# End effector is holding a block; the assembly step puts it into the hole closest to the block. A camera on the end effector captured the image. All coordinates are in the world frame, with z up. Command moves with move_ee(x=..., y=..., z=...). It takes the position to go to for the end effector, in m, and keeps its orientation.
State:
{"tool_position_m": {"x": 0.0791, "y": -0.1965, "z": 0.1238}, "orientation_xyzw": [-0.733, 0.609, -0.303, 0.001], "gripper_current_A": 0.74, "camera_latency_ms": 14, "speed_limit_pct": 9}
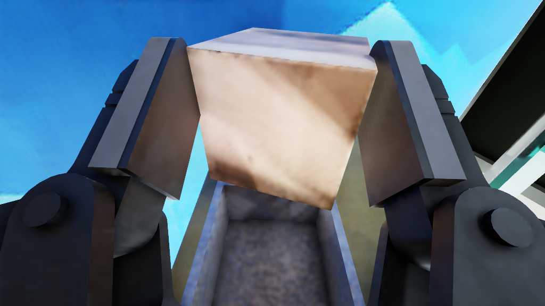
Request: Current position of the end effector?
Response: {"x": 0.0791, "y": -0.1965, "z": 0.1238}
